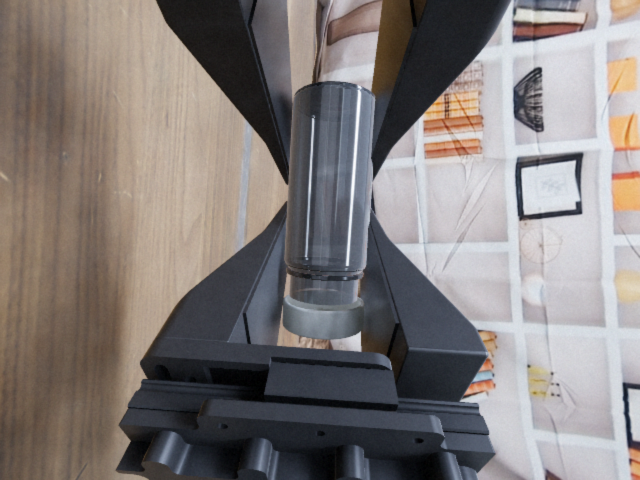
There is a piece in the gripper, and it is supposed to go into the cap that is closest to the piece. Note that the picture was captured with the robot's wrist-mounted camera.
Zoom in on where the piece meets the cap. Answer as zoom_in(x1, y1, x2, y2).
zoom_in(260, 40, 600, 380)
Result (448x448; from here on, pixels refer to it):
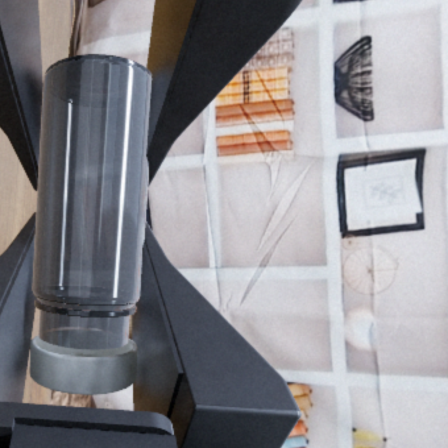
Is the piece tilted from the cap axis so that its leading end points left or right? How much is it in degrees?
left, 1.1°
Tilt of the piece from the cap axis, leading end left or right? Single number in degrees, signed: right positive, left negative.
-1.1
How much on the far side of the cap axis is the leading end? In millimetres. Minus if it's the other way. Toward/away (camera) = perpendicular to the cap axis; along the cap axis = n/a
1.9
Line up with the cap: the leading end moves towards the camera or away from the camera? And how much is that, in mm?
towards, 1.9 mm
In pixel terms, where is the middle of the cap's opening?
(84, 341)
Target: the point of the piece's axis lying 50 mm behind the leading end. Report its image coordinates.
(92, 188)
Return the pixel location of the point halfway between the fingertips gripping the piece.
(91, 229)
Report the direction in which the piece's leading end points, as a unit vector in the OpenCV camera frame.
[-0.06, 1.00, 0.05]
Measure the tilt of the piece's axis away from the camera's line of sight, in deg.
76.2°
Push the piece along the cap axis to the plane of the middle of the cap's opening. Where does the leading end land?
(83, 340)
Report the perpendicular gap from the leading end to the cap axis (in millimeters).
2.0 mm
